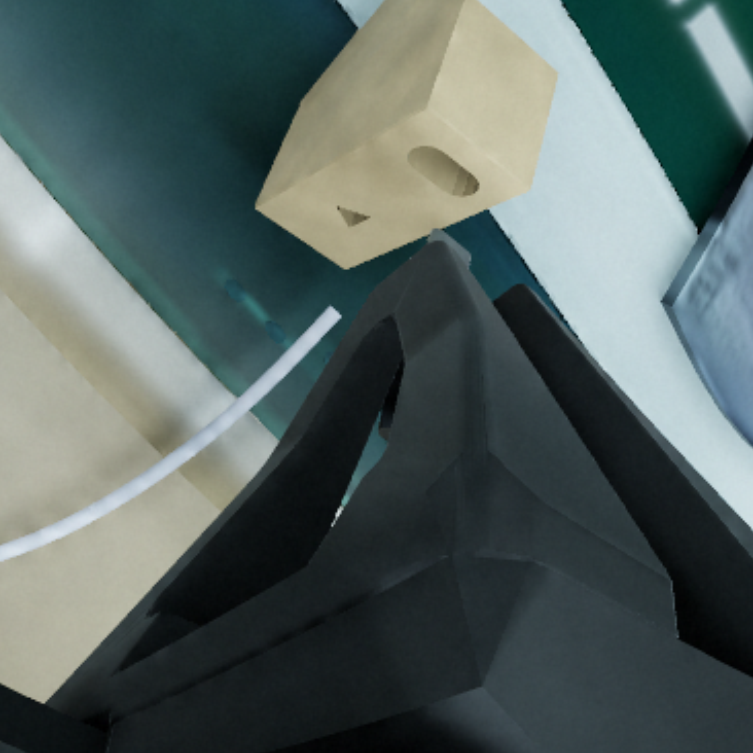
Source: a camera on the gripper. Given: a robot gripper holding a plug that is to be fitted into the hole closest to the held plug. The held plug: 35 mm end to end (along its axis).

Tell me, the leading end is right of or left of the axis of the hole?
right
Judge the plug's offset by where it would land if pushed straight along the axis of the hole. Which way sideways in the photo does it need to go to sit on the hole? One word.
left
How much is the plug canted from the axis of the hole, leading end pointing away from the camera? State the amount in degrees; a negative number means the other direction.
7
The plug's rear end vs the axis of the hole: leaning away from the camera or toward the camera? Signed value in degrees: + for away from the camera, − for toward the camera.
-7
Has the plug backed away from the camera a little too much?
Yes
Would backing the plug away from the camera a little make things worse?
Yes
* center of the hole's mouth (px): (443, 171)
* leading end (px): (451, 244)
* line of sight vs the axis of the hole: 53°
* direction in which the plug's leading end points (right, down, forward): [0.24, -0.73, 0.64]
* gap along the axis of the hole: 10.1 mm
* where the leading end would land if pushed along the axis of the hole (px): (466, 193)
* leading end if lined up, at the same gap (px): (427, 223)
